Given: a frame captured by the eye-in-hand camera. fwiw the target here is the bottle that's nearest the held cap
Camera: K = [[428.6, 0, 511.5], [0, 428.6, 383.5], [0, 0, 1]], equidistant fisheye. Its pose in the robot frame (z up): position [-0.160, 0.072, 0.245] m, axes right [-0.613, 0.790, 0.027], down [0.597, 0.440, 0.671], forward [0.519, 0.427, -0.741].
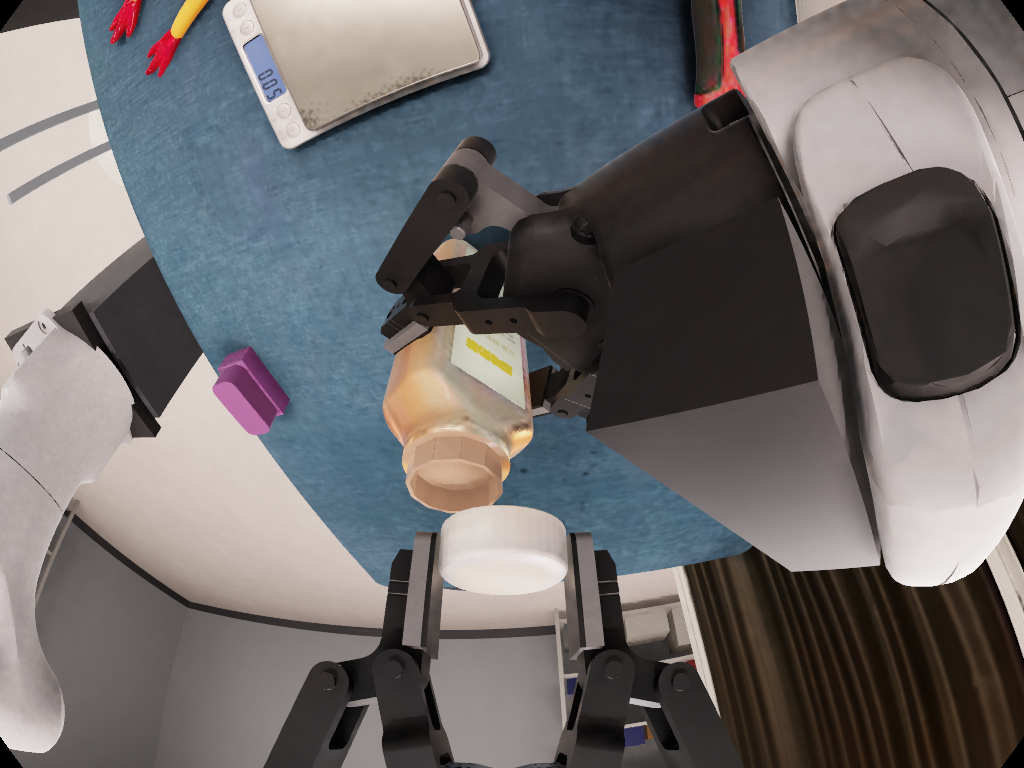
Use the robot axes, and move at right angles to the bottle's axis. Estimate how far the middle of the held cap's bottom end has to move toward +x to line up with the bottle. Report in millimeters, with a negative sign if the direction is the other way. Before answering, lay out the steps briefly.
Move to the right ≈ -17.2 mm, along [-0.55, 0.84, 0.00]
Move away from the viewer ≈ 4.3 mm, along [0.84, 0.55, 0.00]
x: -17.2 × -0.55 + 4.3 × 0.84 = 13.1 mm
Final answer: 13.1
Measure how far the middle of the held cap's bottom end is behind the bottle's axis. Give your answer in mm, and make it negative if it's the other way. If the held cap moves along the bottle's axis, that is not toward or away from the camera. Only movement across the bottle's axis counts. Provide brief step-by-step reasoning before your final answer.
Leading end at [503, 533], bottle at [454, 489]
Gap along the axis ≈ 20.1 mm
Pushed straight on, it lands at [502, 483]
Its miss has a component of 6.7 px toward the viewer
Scale that way ≈ 1.55 px/mm
Offset = 6.7 / 1.55 = 4.3 mm
Final answer: -4.3
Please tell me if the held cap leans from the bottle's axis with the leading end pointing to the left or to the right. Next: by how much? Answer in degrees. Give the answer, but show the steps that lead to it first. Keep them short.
Leading end at [503, 533]
10 mm back along its center line: [503, 561]
If it were straight, that would be at [503, 561]
The difference has a component of 0.3 px to the left
At about 3.17 px/mm, that's 0.3 / 3.17 = 0.1 mm
Its tail end leans asin(0.1 / 10) = 1° that way, so its leading end points to the right
Final answer: right, 1°
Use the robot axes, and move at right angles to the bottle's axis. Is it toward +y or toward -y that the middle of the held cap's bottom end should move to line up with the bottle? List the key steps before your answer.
Move to the right ≈ -17.2 mm, along [-0.55, 0.84, 0.00]
Move away from the viewer ≈ 4.3 mm, along [0.84, 0.55, 0.00]
y: -17.2 × 0.84 + 4.3 × 0.55 = -12.1 mm
Final answer: -y
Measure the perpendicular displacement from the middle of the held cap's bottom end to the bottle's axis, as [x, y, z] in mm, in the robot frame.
[13.1, -12.0, 0.0]
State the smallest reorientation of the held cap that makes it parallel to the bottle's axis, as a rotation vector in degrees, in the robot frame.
[1, -2, 0]
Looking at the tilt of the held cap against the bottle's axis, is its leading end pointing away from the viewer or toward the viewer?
toward
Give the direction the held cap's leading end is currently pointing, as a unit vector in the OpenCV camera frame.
[-0.01, -0.70, 0.71]
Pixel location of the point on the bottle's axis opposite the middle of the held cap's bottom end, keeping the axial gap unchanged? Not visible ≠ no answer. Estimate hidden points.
[450, 538]
